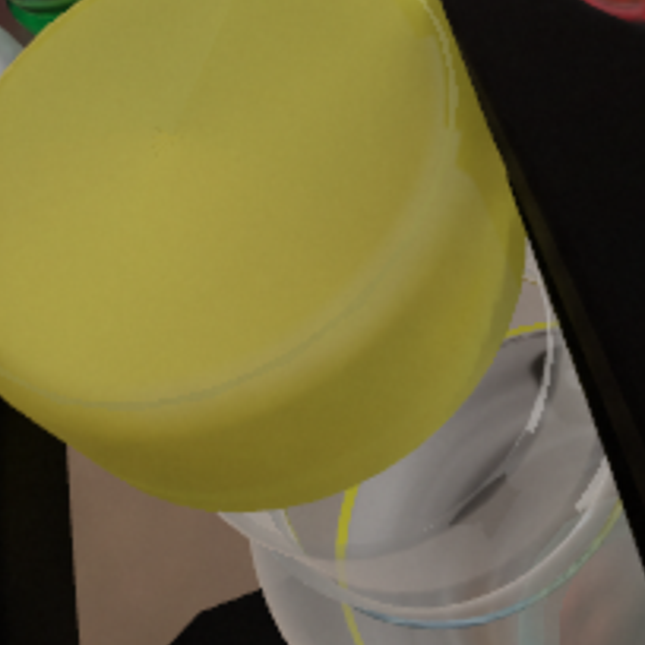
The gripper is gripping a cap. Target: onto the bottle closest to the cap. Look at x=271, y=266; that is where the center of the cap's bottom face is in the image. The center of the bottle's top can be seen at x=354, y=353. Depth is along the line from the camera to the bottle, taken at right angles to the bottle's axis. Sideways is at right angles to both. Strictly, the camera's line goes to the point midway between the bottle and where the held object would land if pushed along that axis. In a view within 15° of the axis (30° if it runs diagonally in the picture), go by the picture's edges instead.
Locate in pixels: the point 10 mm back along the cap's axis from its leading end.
x=220, y=201
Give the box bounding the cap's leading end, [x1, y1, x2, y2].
[47, 62, 529, 516]
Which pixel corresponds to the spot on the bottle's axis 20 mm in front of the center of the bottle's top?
x=250, y=260
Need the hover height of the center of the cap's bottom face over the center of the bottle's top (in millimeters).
12.2
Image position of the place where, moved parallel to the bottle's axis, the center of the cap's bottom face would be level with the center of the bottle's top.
x=330, y=321
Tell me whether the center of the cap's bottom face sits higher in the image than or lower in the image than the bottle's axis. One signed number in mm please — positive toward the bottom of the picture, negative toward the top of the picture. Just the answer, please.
-0.8
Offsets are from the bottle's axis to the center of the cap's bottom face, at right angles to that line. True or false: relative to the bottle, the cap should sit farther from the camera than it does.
False
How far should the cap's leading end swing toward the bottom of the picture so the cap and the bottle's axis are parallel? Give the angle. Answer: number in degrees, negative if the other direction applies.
-6
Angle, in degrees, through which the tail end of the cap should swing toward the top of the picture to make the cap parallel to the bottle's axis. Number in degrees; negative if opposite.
-6
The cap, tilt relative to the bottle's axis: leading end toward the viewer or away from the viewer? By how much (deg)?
0 degrees
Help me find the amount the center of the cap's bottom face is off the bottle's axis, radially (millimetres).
4.2
